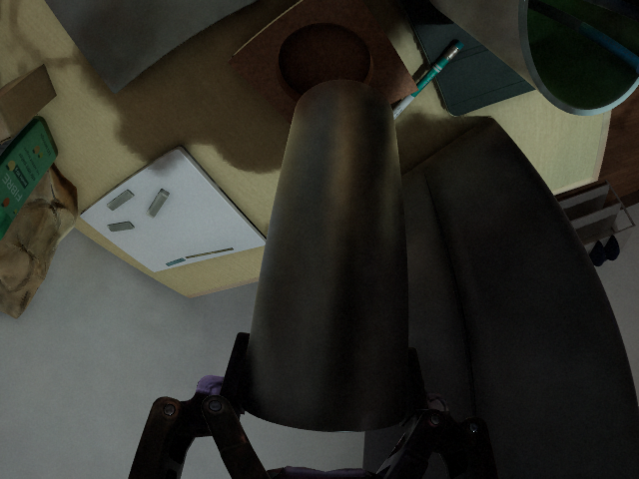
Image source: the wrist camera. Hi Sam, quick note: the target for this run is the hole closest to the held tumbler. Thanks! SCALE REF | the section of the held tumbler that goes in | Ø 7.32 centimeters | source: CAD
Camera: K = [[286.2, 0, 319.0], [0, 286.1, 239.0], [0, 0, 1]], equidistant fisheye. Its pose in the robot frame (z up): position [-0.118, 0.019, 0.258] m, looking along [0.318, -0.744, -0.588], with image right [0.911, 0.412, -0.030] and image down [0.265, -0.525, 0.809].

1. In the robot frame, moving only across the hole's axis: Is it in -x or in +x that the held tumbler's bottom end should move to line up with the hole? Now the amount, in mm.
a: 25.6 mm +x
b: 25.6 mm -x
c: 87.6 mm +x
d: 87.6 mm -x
b
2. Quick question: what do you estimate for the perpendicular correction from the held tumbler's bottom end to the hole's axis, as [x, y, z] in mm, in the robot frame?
[-25.6, 19.0, 0.0]
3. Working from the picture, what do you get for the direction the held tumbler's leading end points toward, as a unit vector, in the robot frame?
[-0.04, 0.23, -0.97]
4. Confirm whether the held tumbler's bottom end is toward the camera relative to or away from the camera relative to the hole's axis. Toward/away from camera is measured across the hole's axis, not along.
away
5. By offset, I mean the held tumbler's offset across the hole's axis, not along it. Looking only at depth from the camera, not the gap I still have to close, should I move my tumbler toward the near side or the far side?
Toward the near side.
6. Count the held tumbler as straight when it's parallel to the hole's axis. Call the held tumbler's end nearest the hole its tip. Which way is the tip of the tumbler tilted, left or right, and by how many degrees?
Right, 4 degrees
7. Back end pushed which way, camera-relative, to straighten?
Toward the camera.
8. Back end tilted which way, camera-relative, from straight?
Away from the camera.
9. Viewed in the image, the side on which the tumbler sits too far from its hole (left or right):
Right
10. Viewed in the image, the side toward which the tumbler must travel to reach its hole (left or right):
Left
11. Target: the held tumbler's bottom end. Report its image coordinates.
(343, 117)
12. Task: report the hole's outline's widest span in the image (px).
98 px
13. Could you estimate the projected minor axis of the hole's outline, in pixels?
86 px
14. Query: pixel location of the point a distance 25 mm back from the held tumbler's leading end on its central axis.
(342, 141)
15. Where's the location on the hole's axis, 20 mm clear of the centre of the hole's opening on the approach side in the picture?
(323, 77)
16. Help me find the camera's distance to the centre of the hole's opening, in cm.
23.3 cm
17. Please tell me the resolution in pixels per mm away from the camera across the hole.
1.2
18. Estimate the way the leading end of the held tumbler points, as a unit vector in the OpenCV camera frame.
[0.09, -0.92, 0.39]
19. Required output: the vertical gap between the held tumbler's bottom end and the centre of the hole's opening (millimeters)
30.8 mm
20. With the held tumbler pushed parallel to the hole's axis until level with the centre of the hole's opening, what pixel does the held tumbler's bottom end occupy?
(342, 99)
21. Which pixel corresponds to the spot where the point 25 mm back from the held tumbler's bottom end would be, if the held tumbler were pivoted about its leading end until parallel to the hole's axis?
(345, 135)
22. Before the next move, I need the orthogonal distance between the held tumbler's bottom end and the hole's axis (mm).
31.9 mm
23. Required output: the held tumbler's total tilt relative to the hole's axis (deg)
13°
